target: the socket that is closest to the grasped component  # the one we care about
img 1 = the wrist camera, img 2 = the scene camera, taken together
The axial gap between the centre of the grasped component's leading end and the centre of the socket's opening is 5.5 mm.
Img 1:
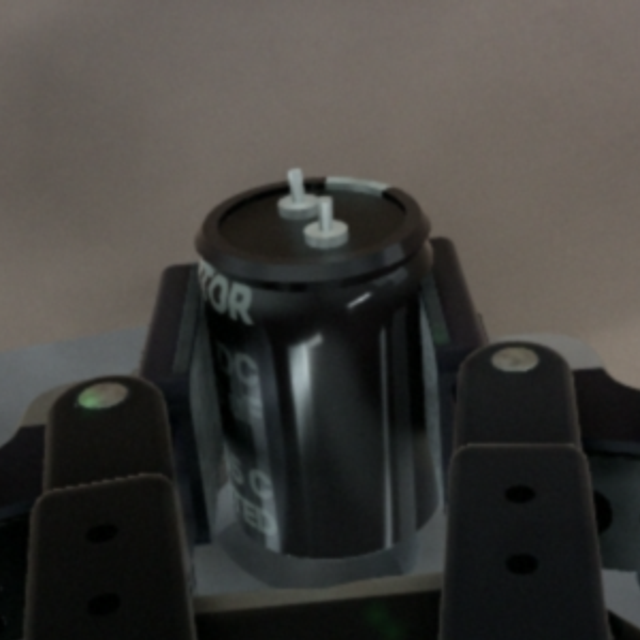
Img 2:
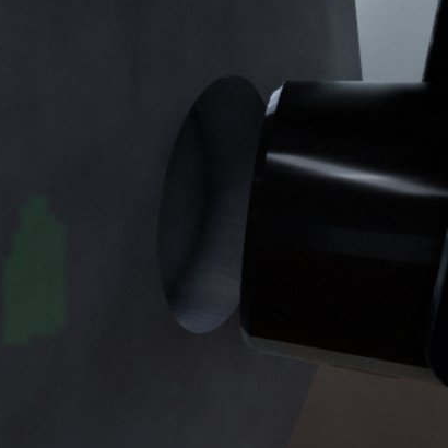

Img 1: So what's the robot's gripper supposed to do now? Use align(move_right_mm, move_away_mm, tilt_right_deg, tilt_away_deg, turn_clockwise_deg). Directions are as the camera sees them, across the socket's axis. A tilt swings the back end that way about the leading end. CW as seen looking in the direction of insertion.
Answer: align(-1.8, -0.4, 15, 0, 0)
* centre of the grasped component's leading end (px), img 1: (337, 497)
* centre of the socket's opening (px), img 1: (318, 525)
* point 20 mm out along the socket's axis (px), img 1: (344, 414)
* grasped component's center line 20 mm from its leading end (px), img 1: (327, 379)
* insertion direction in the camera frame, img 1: [-0.22, 0.84, 0.49]
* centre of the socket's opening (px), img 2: (224, 207)
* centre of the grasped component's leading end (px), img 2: (262, 216)
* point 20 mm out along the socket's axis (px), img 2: (413, 231)
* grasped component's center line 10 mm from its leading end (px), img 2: (361, 226)
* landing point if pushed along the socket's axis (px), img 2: (217, 210)
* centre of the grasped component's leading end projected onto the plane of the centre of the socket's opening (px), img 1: (330, 526)
